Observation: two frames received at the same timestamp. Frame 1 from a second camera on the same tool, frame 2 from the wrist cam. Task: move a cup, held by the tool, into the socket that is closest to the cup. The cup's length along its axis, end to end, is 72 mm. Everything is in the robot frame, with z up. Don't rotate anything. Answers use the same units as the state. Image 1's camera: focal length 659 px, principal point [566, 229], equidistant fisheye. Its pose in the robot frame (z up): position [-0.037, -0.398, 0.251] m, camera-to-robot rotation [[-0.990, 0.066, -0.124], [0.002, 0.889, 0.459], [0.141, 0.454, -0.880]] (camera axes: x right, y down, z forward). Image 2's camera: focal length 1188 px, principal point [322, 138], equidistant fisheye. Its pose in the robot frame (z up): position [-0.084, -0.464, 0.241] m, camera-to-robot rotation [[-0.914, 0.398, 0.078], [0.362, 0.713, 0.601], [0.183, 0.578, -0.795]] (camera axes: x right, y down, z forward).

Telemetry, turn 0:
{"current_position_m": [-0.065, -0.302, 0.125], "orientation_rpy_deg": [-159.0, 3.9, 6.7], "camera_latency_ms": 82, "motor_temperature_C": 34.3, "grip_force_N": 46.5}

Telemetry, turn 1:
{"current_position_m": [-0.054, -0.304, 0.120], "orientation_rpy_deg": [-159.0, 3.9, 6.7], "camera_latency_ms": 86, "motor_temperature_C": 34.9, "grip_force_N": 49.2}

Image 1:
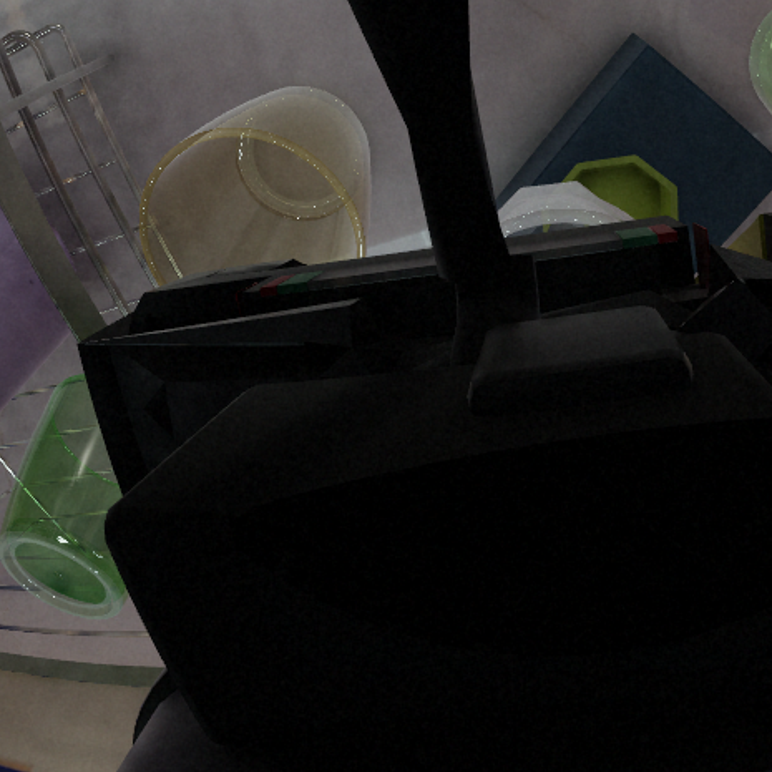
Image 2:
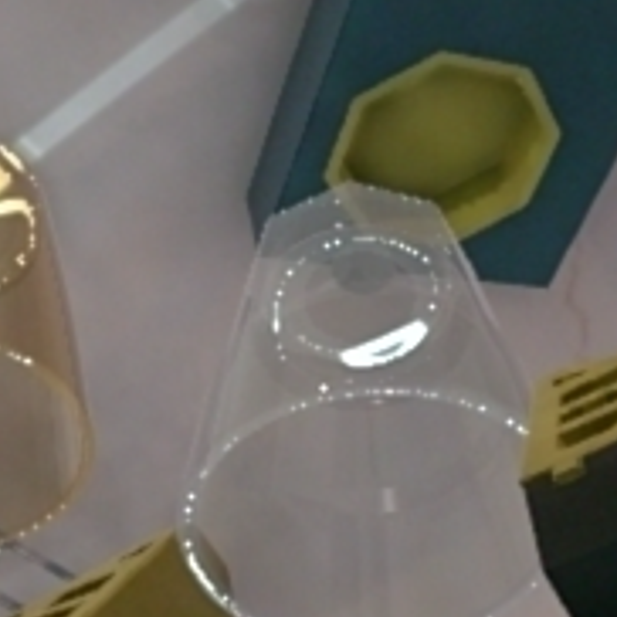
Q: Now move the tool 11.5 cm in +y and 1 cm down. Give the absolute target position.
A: [-0.054, -0.189, 0.110]

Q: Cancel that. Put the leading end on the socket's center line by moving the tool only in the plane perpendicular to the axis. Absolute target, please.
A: [-0.081, -0.292, 0.120]

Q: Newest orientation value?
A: [-159.0, 3.9, 6.7]
